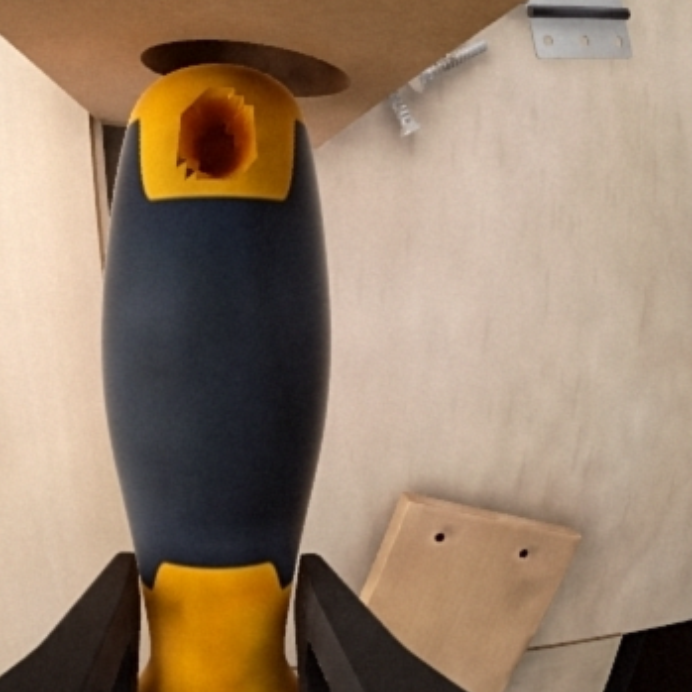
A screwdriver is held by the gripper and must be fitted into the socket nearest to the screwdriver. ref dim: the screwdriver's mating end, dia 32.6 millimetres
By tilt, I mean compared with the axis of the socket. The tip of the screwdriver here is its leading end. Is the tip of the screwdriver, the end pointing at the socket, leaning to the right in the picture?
No
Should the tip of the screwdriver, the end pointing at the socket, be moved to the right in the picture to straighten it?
Yes
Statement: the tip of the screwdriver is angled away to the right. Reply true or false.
false
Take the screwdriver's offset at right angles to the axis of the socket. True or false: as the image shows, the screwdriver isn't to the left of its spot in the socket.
False
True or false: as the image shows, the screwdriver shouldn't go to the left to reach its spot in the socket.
True
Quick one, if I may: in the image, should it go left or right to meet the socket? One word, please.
right
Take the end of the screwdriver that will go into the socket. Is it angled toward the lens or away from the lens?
Away from the lens
